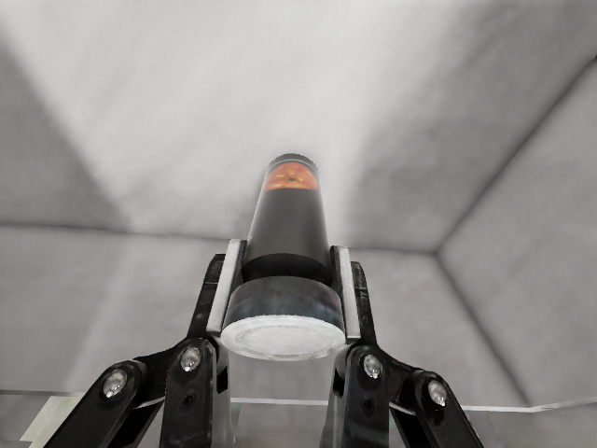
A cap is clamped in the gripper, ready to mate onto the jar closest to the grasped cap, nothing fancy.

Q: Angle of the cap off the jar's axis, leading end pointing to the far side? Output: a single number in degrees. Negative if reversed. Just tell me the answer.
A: -1

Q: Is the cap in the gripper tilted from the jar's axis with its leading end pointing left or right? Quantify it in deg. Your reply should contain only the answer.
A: left, 1°

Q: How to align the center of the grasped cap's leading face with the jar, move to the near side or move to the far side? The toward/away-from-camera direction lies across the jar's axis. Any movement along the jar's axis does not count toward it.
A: far side

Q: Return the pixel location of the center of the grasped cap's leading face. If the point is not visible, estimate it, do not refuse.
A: (285, 306)

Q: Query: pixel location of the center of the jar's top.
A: (285, 284)

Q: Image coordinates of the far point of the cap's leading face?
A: (284, 326)

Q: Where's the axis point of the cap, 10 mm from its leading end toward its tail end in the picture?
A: (284, 335)

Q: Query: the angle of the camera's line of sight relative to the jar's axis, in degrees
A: 58°

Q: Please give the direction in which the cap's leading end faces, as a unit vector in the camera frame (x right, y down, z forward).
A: [0.00, -0.68, 0.73]

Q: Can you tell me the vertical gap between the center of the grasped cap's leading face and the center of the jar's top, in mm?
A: 11 mm

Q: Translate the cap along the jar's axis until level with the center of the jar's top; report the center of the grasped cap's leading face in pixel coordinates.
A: (287, 279)

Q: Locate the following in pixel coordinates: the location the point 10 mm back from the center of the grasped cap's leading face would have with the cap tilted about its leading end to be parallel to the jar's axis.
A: (283, 334)
